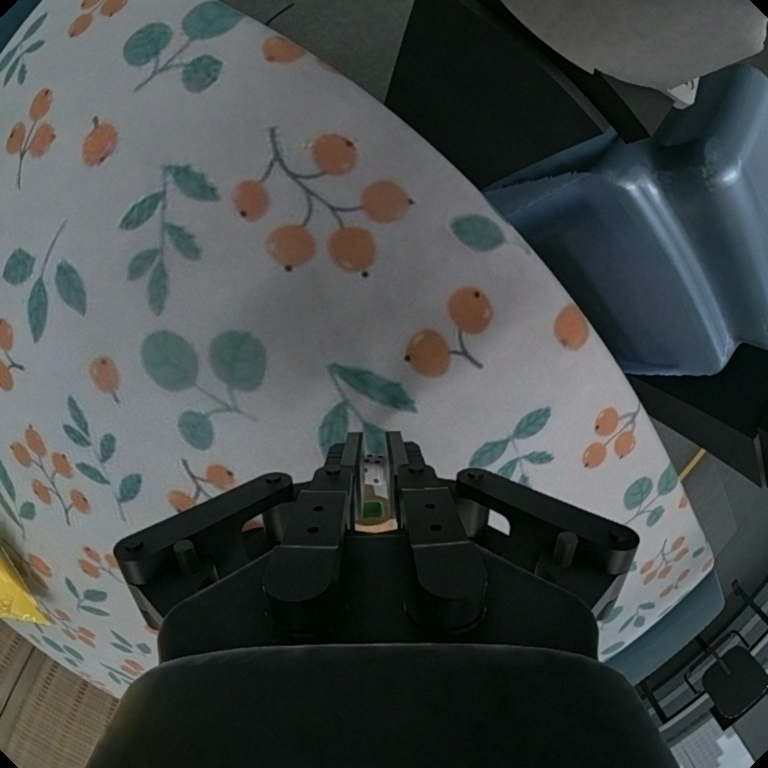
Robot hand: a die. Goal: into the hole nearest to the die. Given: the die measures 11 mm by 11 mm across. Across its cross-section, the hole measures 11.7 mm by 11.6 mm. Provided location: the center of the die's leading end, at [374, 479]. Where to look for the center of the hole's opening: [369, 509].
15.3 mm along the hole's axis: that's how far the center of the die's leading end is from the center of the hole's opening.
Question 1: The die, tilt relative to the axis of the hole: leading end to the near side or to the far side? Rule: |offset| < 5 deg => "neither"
neither
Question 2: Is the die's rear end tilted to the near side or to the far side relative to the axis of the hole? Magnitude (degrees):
Far side, 2 deg
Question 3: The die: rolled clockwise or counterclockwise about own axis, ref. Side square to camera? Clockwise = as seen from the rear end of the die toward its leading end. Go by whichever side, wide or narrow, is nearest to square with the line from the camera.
Clockwise
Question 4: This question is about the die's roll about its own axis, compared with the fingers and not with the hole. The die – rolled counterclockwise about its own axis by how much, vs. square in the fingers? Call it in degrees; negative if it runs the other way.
-16
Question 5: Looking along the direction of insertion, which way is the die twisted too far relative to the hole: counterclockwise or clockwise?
clockwise
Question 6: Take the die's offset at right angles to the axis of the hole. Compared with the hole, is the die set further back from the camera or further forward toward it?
Further back
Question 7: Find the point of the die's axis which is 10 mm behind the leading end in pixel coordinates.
[373, 460]
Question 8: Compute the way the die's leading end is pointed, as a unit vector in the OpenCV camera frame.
[0.02, 0.96, 0.29]
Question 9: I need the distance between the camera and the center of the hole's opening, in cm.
17.3 cm
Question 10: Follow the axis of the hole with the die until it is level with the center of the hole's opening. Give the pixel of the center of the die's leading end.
[375, 506]
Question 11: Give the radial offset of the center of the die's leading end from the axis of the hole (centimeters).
0.35 cm
